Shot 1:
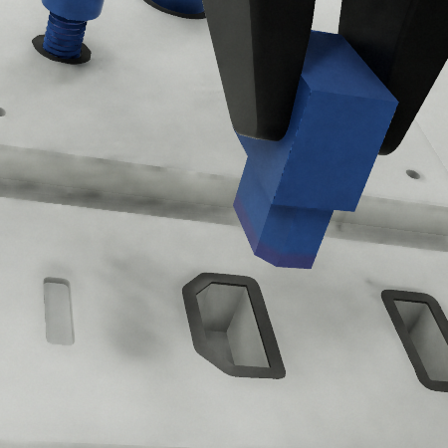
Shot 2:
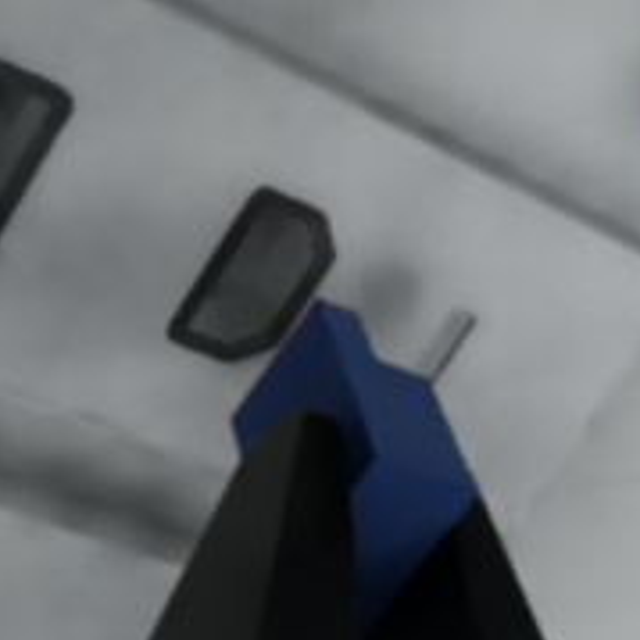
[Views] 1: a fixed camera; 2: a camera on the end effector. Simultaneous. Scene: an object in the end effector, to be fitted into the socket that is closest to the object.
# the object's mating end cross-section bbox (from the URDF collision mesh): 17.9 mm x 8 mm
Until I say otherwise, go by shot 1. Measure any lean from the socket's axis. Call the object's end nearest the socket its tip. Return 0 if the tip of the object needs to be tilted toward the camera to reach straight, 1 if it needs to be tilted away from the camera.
1
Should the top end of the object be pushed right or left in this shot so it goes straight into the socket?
Right.
